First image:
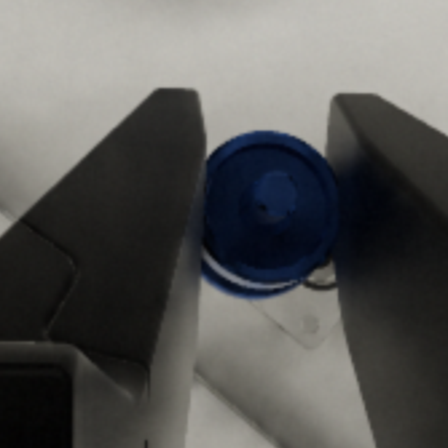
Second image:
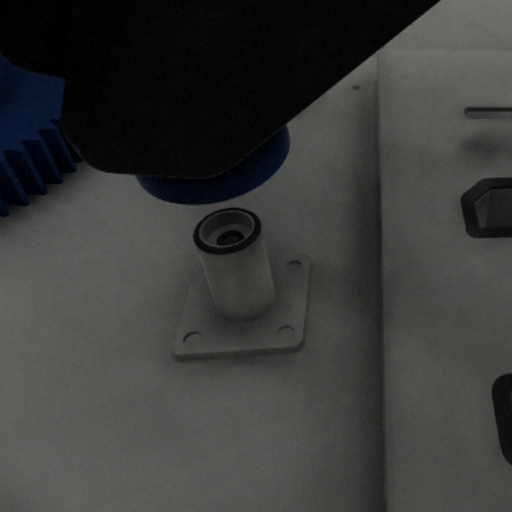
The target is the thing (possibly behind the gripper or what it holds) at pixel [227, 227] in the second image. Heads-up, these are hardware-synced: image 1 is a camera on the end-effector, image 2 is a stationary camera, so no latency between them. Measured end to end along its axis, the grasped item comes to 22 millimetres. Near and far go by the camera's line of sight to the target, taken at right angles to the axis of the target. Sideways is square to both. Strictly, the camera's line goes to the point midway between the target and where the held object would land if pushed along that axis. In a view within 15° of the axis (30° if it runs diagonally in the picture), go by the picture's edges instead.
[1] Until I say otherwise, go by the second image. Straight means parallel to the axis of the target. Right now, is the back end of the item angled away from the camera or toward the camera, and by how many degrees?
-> Toward the camera, 3 degrees

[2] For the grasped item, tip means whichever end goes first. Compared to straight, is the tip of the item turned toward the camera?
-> No

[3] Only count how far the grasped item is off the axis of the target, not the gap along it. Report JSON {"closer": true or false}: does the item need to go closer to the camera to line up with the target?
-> {"closer": false}

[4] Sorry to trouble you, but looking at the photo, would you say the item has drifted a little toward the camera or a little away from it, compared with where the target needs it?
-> toward

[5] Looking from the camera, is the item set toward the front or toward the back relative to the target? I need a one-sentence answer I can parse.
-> It is set toward the front.

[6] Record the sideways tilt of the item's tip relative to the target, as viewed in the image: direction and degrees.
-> Right, 5°

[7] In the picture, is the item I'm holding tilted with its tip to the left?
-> No

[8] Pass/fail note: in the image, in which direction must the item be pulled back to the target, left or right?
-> Left

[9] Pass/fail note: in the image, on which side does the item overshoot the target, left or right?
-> Right

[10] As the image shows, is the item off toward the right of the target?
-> Yes
